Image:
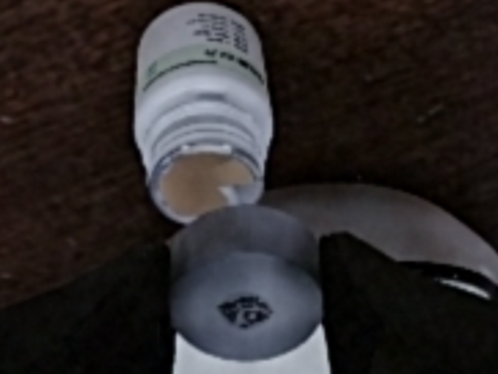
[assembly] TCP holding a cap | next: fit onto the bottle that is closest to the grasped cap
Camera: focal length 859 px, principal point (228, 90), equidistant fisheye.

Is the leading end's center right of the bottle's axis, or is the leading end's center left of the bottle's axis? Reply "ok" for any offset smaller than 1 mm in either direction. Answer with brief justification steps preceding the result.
Leading end at (246, 263), bottle at (206, 187)
Gap along the axis ≈ 25.2 mm
Pushed straight on, it lands at (237, 165)
Its miss has a component of 31.9 px right
Scale that way ≈ 5.18 px/mm
Offset = 31.9 / 5.18 = 6.2 mm
Answer: Right

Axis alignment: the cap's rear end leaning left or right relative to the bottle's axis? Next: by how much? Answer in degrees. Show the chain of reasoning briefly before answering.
Leading end at (246, 263)
10 mm back along its center line: (245, 303)
If it were straight, that would be at (250, 308)
The difference has a component of 4.4 px left
At about 6.22 px/mm, that's 4.4 / 6.22 = 0.7 mm
Its rear end leans asin(0.7 / 10) = 4° that way, so its leading end points right
Answer: Left, 4°

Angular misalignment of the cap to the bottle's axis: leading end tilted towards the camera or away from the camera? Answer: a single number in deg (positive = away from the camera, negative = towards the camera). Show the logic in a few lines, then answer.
If it were straight, the cap would be seen about 48° from end-on
It's seen about 41° from end-on
Its rear end leans 48 - 41 = 7° towards the camera, so its leading end points away from the camera
Answer: +7

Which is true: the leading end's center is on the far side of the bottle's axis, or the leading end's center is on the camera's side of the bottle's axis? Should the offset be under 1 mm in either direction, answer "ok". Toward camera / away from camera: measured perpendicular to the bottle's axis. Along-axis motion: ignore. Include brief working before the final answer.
Leading end at (246, 263), bottle at (206, 187)
Gap along the axis ≈ 25.2 mm
Pushed straight on, it lands at (237, 165)
Its miss has a component of 20.5 px towards the camera
Scale that way ≈ 3.82 px/mm
Offset = 20.5 / 3.82 = 5.4 mm
Answer: Camera's side

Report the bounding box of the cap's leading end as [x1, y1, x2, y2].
[170, 203, 322, 316]

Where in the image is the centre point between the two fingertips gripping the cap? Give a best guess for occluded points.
(246, 276)

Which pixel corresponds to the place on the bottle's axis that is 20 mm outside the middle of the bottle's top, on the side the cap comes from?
(210, 264)
